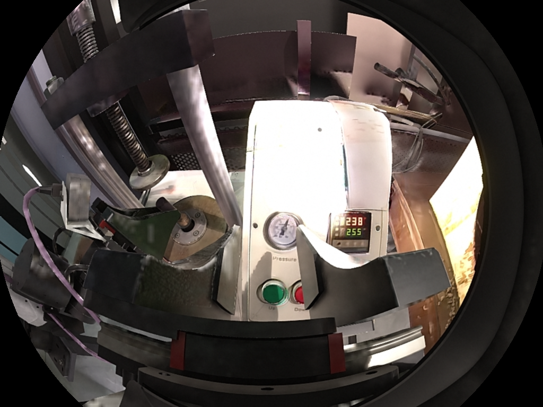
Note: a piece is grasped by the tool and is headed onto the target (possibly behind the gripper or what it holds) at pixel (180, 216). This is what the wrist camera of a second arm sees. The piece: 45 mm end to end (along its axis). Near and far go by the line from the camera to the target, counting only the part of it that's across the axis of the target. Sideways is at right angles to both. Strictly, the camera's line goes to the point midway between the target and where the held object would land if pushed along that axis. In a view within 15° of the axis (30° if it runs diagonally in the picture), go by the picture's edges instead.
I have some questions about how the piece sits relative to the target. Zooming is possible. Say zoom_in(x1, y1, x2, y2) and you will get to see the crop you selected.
zoom_in(140, 170, 240, 270)
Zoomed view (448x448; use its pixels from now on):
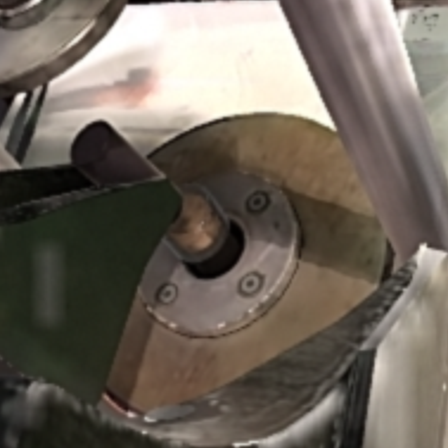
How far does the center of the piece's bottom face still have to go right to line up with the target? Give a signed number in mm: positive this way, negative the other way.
4.7
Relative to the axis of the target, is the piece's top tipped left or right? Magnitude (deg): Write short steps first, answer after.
Bottom at (164,209)
30 mm back along its center line: (115,166)
If it were straight, that would be at (125,160)
The difference has a component of 11.8 px left
At about 2.96 px/mm, that's 11.8 / 2.96 = 4.0 mm
Its top leans asin(4.0 / 30) = 8° that way, so its bottom points right
=> 8° left
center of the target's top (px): (181,210)
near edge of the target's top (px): (197,229)
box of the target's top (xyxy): [152, 182, 210, 239]
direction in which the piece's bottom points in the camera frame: [0.18, 0.52, 0.83]
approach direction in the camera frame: [0.06, 0.58, 0.81]
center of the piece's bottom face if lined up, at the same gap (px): (174,201)
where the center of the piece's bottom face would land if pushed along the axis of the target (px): (171,217)
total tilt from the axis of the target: 8°
